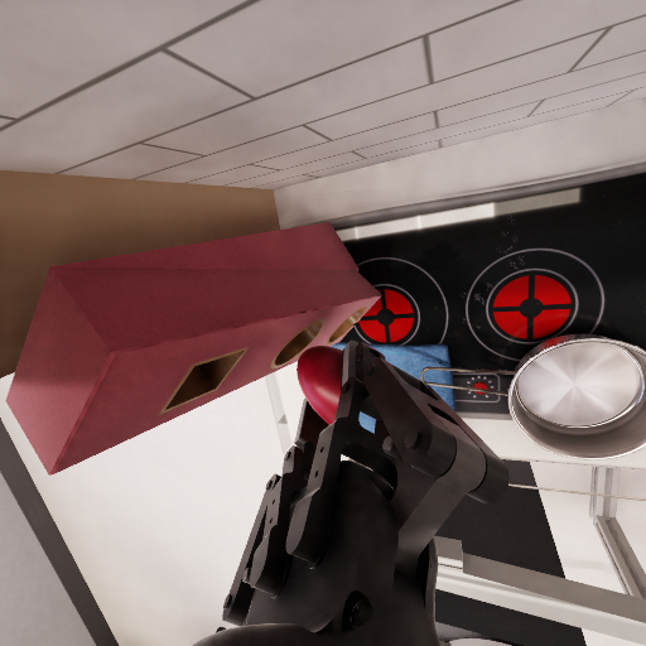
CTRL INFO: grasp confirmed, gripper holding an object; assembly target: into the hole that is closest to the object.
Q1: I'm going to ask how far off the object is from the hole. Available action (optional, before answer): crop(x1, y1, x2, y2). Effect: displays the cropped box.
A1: crop(220, 270, 360, 410)
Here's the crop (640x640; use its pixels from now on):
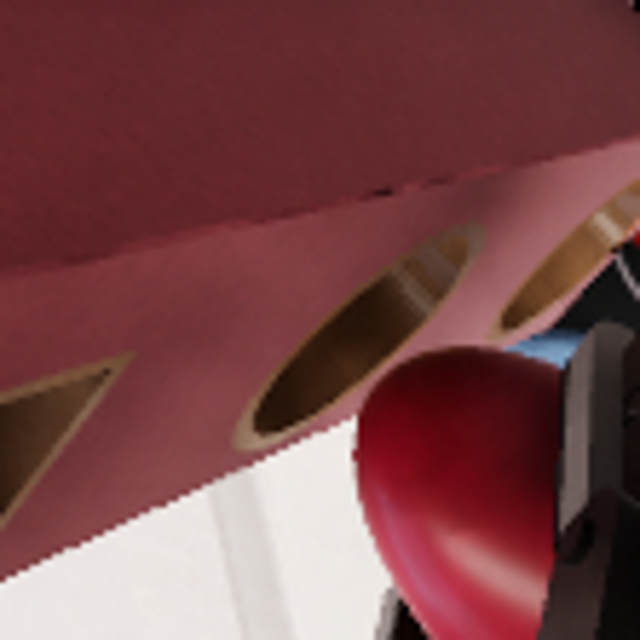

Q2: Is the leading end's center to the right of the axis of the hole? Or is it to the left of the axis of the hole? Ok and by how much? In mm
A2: Left, 2.3 mm

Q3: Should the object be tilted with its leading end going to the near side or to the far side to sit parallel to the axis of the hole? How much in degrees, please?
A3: Far side, 8°

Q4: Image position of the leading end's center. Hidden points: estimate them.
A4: [377, 380]

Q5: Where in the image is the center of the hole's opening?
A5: [363, 338]

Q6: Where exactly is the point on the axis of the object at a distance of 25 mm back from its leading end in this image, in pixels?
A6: [527, 514]

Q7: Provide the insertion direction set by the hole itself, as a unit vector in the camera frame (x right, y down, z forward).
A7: [-0.67, -0.71, 0.23]

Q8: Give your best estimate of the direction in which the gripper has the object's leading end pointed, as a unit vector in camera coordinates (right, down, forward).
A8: [-0.75, -0.66, 0.08]

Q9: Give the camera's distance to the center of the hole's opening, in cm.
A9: 20.3 cm

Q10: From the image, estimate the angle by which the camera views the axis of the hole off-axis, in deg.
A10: 77°

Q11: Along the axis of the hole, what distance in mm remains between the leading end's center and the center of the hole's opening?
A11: 8.2 mm

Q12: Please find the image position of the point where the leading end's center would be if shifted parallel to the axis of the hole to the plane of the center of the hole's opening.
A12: [335, 333]
